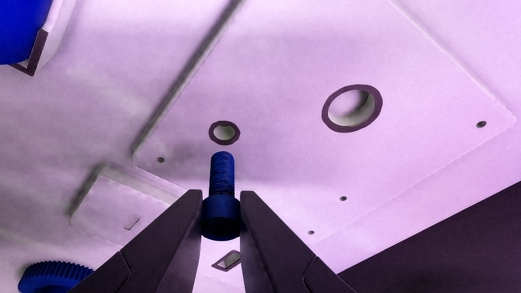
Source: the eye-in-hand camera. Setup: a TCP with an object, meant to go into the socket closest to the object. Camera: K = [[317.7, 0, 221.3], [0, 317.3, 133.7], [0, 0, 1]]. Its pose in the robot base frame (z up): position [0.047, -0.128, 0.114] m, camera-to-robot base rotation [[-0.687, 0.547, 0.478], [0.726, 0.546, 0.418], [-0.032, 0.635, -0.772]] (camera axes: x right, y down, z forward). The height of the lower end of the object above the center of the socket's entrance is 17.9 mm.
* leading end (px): (222, 159)
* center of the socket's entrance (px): (224, 133)
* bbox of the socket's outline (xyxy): [213, 124, 235, 141]
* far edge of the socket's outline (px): (223, 141)
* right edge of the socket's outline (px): (235, 133)
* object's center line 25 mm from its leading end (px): (220, 220)
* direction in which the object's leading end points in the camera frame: [0.02, -0.66, 0.75]
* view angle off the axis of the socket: 39°

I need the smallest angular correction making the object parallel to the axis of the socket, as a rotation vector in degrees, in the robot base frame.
[2, -1, 0]

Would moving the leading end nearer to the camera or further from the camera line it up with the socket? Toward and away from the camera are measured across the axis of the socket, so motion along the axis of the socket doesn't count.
further

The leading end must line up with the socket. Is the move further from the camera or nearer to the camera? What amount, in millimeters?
further, 2.6 mm

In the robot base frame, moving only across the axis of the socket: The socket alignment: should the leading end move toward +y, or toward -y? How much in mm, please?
+y, 1.8 mm

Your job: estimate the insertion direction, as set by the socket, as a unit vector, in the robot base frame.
[0.00, 0.00, -1.00]

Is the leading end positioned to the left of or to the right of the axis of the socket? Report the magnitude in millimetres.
left, 0.2 mm

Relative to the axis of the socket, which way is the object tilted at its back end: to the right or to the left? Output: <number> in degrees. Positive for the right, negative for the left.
0
